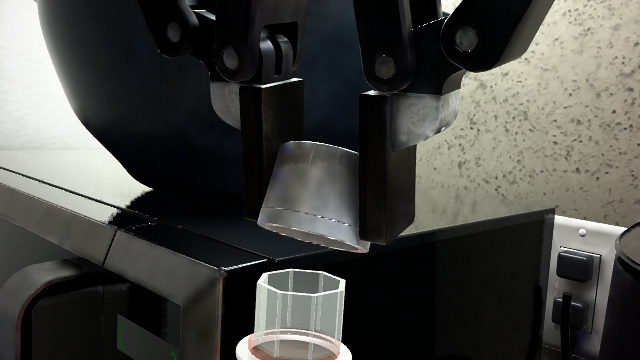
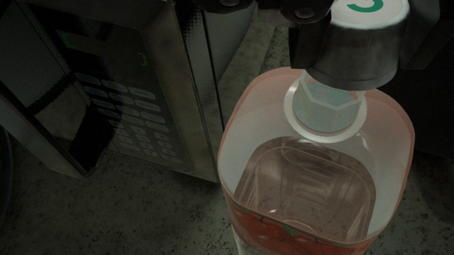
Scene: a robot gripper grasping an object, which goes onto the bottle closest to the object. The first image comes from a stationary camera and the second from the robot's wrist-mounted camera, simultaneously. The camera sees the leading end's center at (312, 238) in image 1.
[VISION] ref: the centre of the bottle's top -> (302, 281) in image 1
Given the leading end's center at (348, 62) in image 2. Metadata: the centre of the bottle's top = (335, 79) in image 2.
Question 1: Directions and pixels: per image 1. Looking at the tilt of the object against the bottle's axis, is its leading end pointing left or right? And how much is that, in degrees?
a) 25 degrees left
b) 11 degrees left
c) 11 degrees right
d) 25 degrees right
b

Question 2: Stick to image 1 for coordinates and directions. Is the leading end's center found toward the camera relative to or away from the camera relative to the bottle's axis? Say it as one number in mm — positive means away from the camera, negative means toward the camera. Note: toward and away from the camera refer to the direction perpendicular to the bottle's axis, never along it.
-2.3

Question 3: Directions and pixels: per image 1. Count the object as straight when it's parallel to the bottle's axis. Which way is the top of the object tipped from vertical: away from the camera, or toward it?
away
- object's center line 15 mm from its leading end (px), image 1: (325, 185)
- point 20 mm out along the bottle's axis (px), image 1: (306, 210)
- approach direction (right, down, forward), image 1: [-0.06, 0.99, 0.13]
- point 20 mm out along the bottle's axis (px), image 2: (343, 47)
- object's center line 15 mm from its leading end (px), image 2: (355, 24)
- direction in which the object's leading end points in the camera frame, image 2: [0.03, 0.72, 0.70]
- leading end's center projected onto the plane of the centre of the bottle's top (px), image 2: (343, 81)
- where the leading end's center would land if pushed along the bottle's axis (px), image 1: (309, 284)
